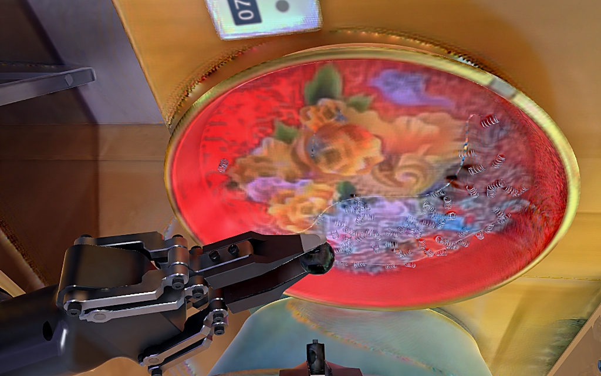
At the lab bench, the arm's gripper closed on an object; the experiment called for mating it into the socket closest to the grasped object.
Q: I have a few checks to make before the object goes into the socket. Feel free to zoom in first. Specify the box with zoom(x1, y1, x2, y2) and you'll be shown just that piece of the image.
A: zoom(240, 196, 420, 376)
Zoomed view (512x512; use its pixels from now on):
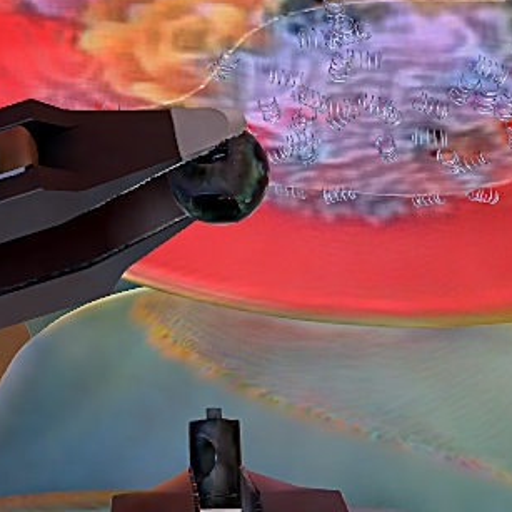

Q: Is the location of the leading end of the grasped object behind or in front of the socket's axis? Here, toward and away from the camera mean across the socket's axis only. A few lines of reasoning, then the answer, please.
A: Leading end at (213, 408), socket at (215, 207)
Gap along the axis ≈ 35.2 mm
Pushed straight in, it lands at (234, 215)
Its miss has a component of 6.1 px away from the viewer
Scale that way ≈ 2.9 px/mm
Offset = 6.1 / 2.9 = 2.1 mm
Answer: behind

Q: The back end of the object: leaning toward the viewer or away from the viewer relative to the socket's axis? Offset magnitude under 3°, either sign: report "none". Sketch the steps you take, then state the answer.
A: If it were straight, the object would be seen about 68° from end-on
It's seen about 82° from end-on
Its back end leans 82 - 68 = 14° away from the viewer, so its leading end points toward the viewer
Answer: away
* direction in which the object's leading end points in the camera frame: [-0.03, -0.90, 0.43]
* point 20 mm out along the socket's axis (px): (202, 312)
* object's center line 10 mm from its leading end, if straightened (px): (206, 470)
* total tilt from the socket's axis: 17°
